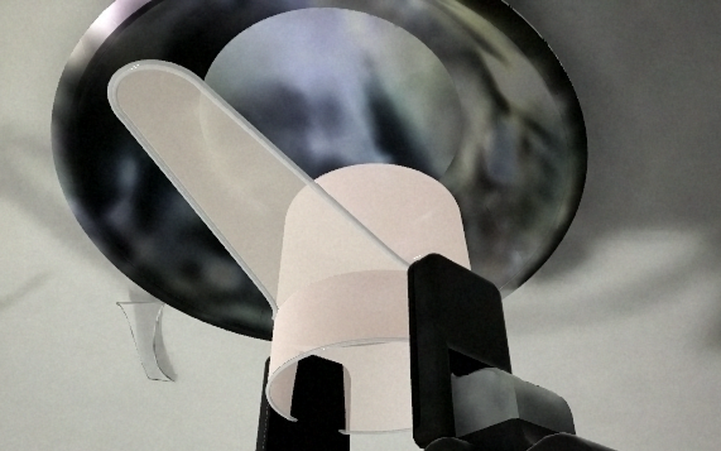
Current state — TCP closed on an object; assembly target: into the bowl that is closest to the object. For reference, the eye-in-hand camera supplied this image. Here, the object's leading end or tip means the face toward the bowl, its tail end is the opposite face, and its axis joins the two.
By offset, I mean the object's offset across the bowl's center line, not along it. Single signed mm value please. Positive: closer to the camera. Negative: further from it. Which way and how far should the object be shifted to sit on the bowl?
1.4
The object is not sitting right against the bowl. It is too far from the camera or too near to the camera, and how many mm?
Too far from the camera, by 1.4 mm.
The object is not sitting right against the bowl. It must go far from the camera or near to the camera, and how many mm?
Near to the camera, by 1.4 mm.
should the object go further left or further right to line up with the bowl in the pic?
further left
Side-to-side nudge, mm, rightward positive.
-11.6 mm
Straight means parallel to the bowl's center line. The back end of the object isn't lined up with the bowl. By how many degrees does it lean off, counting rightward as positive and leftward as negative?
+2°
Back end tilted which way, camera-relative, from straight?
Away from the camera.
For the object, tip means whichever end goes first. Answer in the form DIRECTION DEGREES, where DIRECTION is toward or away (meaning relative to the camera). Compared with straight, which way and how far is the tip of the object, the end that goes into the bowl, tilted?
toward 7
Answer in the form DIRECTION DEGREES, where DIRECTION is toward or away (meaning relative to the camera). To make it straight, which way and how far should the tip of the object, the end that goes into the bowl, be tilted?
away 7
